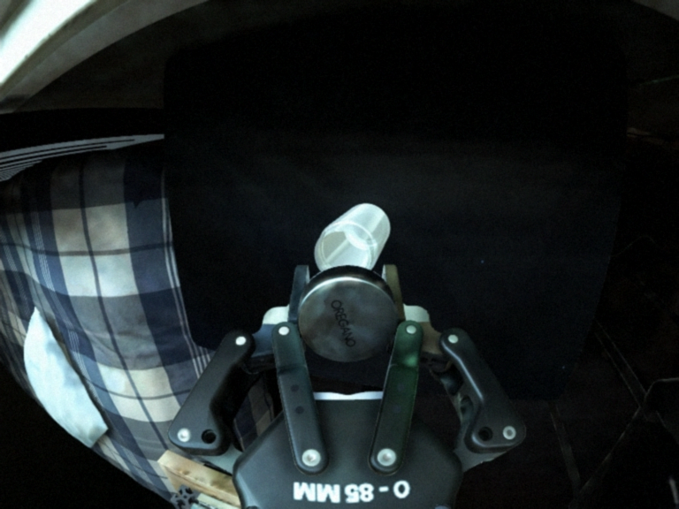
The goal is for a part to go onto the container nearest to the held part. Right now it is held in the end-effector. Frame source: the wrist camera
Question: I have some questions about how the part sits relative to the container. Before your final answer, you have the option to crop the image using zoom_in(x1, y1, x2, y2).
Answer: zoom_in(240, 160, 480, 400)
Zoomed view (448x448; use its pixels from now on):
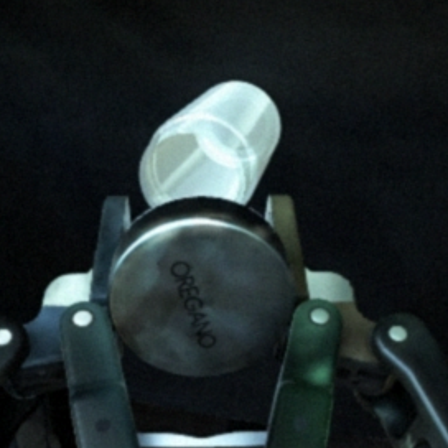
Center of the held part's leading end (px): (200, 275)
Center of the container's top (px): (190, 180)
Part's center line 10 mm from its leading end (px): (201, 297)
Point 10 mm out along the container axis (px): (183, 189)
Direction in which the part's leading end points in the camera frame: [0.00, -0.37, 0.93]
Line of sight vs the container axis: 24 degrees
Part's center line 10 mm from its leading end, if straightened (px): (189, 295)
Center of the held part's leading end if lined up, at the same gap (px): (127, 259)
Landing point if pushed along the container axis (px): (244, 190)
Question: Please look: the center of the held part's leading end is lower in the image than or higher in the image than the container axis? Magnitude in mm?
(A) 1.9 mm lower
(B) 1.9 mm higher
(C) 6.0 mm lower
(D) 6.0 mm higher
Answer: A
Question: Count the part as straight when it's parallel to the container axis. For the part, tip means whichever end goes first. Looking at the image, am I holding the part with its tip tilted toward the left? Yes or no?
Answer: Yes
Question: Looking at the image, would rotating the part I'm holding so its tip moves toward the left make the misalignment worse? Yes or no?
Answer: Yes
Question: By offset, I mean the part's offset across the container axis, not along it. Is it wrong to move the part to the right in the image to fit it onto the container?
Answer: Yes
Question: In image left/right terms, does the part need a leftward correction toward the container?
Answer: Yes
